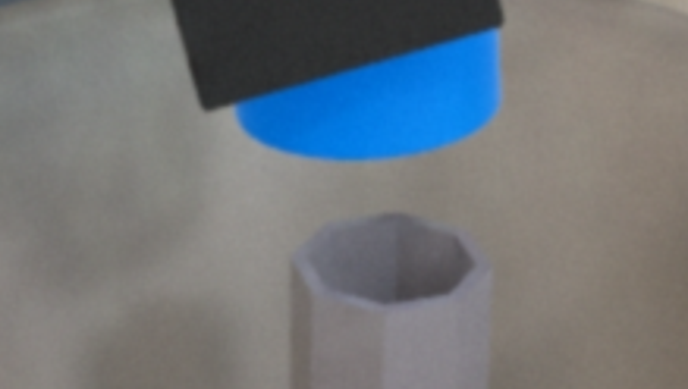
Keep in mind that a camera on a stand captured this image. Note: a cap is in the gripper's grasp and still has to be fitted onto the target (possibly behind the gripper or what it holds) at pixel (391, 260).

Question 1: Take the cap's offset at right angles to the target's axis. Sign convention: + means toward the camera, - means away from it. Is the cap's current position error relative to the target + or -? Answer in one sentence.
The error is +.
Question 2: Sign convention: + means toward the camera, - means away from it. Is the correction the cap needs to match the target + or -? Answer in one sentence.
The correction is -.
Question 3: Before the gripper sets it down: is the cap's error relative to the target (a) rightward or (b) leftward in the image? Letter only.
b
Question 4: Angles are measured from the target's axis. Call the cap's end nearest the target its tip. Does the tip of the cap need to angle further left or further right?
Further left
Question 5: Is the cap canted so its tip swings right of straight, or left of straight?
Right
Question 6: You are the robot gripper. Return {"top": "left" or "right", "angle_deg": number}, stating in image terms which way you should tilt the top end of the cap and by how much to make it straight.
{"top": "right", "angle_deg": 4.1}
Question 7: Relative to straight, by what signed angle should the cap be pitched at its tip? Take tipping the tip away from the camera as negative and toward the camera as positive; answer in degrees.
-3.0°
